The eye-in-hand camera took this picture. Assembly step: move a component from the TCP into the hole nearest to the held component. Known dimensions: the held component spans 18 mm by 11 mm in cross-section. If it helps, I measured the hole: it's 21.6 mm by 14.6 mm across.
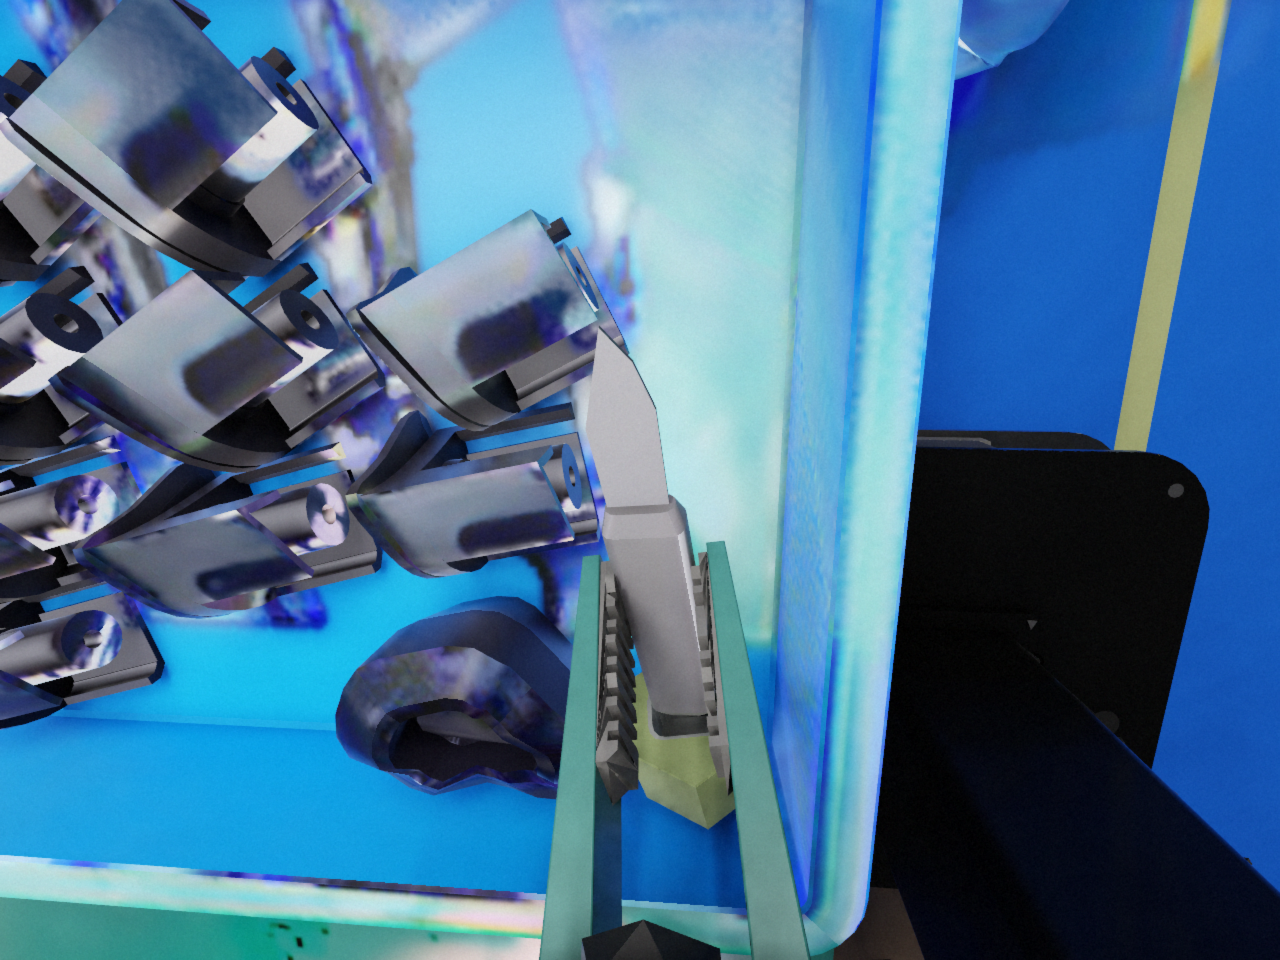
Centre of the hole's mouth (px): [688, 709]
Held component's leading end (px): [685, 702]
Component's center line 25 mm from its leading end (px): [673, 650]
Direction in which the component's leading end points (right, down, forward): [0.17, 0.77, 0.62]
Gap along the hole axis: 3.8 mm
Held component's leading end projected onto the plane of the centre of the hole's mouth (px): [687, 708]

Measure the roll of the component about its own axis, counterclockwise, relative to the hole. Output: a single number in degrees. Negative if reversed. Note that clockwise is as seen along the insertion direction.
-7

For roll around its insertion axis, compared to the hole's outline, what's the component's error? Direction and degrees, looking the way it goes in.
Clockwise 7°

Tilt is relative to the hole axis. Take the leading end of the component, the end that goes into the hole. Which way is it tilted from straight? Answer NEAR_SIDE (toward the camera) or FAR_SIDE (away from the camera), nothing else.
NEAR_SIDE

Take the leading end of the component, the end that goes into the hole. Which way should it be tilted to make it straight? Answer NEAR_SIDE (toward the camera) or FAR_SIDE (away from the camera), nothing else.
FAR_SIDE

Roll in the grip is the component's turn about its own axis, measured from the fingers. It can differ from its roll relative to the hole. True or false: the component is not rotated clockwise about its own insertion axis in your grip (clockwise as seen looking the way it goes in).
False
